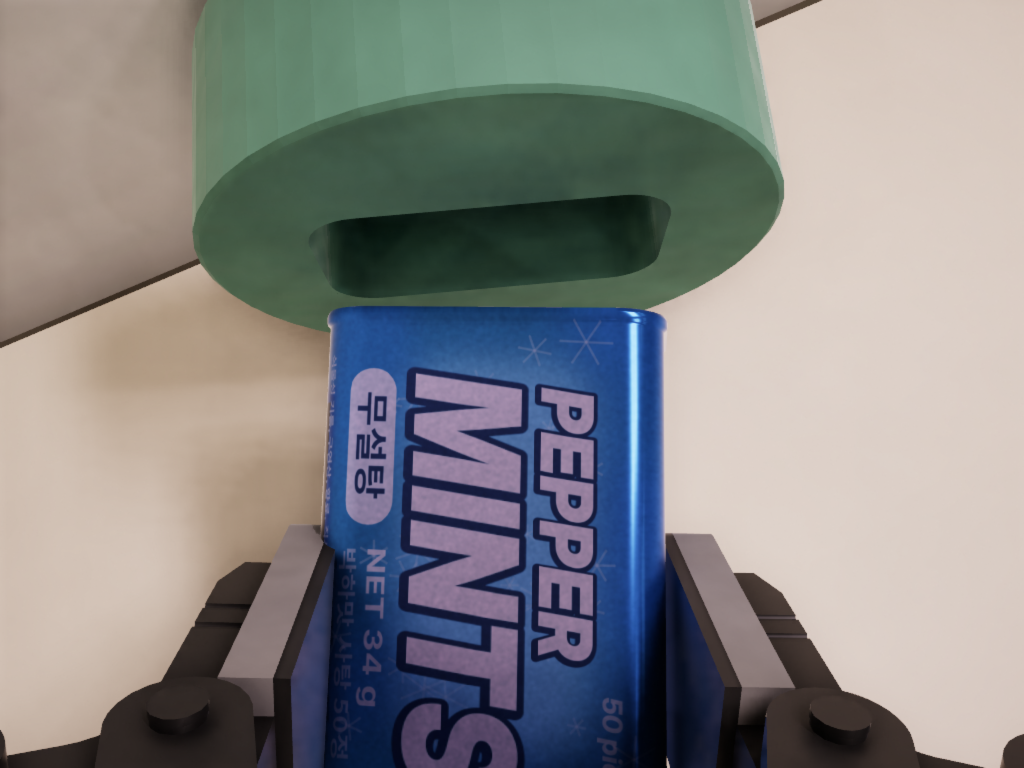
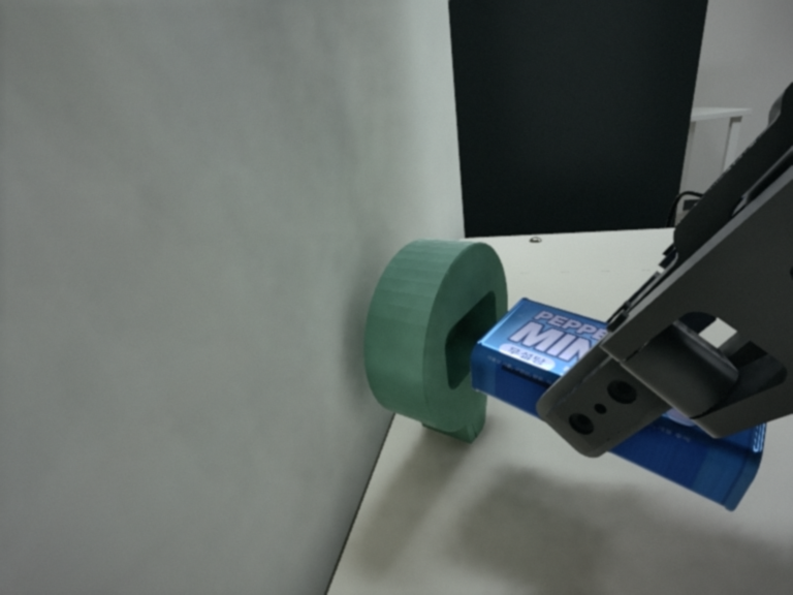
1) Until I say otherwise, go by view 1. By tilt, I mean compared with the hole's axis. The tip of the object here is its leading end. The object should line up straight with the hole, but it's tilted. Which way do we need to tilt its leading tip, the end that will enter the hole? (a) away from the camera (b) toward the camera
a

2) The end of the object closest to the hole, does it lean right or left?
It leans right.

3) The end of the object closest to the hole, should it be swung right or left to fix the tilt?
It should be swung left.

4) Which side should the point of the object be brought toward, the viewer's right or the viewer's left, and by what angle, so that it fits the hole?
The viewer's left, 7°
